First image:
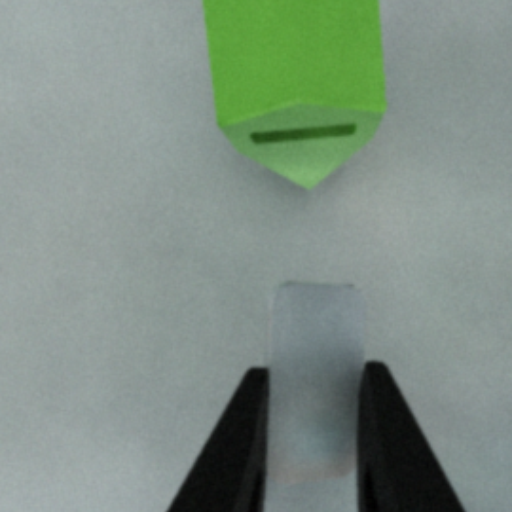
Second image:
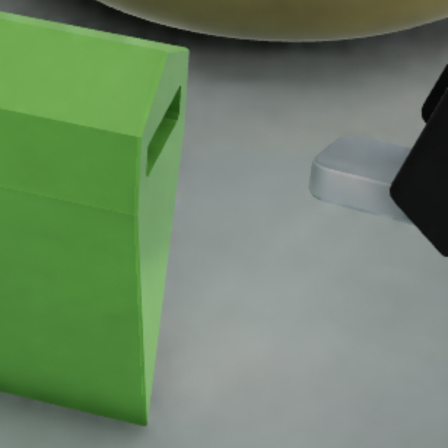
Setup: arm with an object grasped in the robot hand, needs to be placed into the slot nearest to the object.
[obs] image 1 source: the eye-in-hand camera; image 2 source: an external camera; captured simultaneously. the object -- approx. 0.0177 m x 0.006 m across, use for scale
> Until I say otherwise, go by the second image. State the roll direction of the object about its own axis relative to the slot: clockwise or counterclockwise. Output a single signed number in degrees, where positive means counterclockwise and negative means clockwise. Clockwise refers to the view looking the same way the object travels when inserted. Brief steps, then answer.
Across its leading end, its midline runs from (320, 181) to (325, 145)
Matched to the slot, that would run from (322, 179) to (323, 147)
So it's rolled about 16° clockwise
Final answer: -16
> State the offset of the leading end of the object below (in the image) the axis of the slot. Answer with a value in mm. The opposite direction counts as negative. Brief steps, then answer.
Leading end at (322, 163), slot at (163, 131)
Gap along the axis ≈ 25.9 mm
Pushed straight in, it lands at (163, 130)
Its miss has a component of 0.6 px up in the image
Scale that way ≈ 6.27 px/mm
Offset = 0.6 / 6.27 = 0.1 mm
Final answer: -0.1
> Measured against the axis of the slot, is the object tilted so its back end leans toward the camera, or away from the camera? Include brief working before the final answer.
If it were straight, the object would be seen about 81° from end-on
It's seen about 74° from end-on
Its back end leans 81 - 74 = 7° toward the camera, so its leading end points away from the camera
Final answer: Toward
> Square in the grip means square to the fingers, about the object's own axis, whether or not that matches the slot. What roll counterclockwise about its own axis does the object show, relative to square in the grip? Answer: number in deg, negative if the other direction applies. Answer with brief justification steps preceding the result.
Across its leading end, its midline runs from (320, 181) to (325, 145)
Square in the fingers, that would run from (321, 179) to (323, 147)
So it's rolled about 15° clockwise
Final answer: -15
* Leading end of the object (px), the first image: (317, 282)
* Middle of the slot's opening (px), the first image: (303, 134)
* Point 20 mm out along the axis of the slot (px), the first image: (314, 249)
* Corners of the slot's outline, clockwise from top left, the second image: (181, 83), (179, 117), (145, 180), (147, 145)
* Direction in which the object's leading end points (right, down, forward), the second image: [-0.87, -0.25, 0.42]
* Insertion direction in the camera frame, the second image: [-0.93, -0.21, 0.30]
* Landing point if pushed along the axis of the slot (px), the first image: (303, 134)
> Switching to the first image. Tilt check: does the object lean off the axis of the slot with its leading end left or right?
Right
